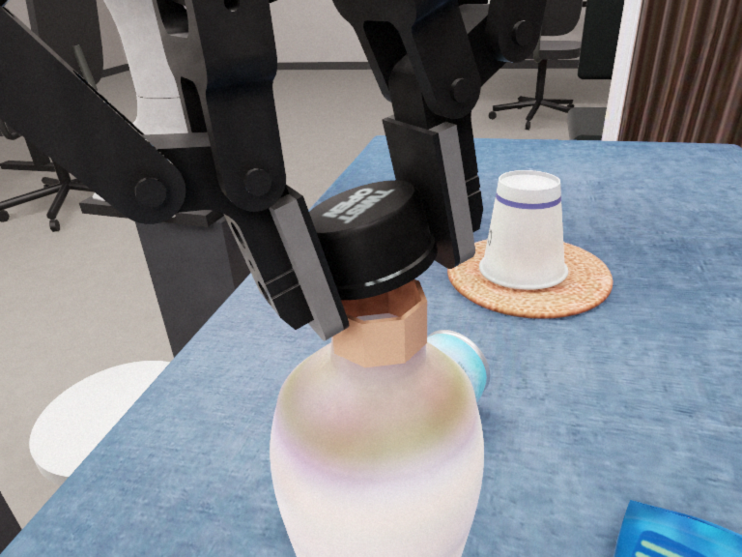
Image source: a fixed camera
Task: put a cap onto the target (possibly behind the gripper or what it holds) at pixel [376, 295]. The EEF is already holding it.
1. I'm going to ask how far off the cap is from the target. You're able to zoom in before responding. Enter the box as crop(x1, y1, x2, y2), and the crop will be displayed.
crop(320, 190, 500, 370)
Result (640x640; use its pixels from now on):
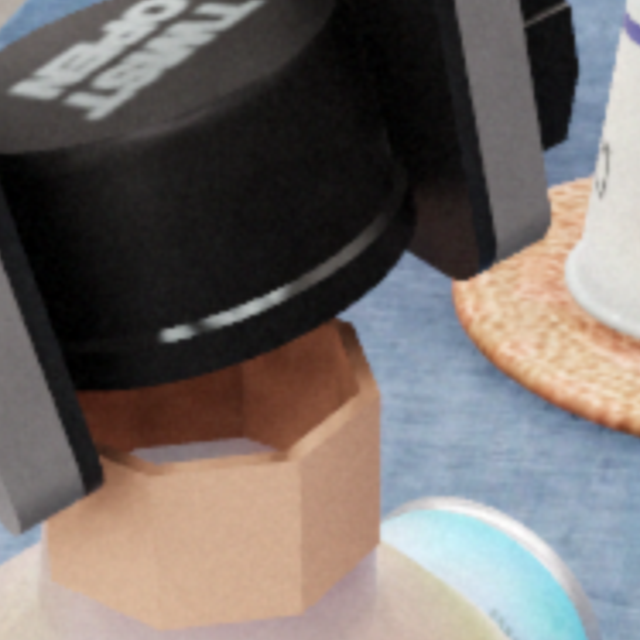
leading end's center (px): (198, 267)
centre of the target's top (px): (201, 375)
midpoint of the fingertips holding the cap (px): (208, 266)
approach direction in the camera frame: [0.05, 0.87, 0.50]
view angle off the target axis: 58°
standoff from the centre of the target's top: 9 mm
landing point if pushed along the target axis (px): (204, 374)
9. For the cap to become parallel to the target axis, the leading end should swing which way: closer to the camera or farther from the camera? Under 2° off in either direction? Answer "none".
farther
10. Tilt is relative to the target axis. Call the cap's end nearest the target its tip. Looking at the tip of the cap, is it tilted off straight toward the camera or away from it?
Toward
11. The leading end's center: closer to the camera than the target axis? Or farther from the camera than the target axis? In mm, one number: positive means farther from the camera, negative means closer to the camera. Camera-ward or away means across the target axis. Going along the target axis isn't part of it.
0
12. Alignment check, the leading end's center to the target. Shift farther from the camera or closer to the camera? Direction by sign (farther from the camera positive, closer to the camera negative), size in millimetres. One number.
0
